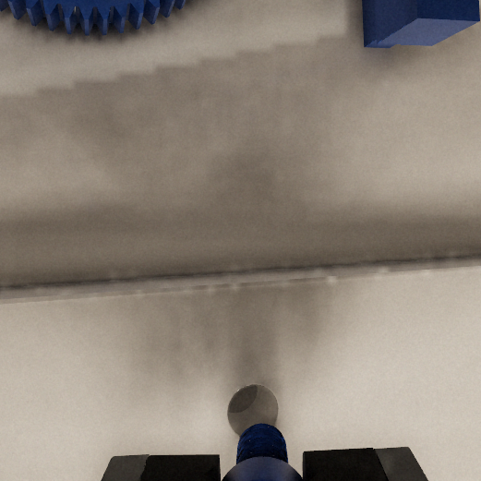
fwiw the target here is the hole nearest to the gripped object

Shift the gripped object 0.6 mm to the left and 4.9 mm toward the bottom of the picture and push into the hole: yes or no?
No. That move goes the wrong way. Swing the gripped object's tail end 15° to the right, pivoting on its leading end. Move the gripped object 0.6 mm to the left and 4.9 mm toward the top of the picture. Then guide it straight in.
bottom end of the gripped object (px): (261, 446)
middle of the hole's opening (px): (253, 411)
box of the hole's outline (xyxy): [228, 385, 277, 437]
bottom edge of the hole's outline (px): (253, 437)
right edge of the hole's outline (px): (278, 409)
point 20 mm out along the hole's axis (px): (288, 454)
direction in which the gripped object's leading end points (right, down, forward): [0.02, 0.06, 1.00]
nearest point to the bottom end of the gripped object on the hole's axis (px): (258, 417)
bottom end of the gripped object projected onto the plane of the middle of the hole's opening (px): (256, 440)
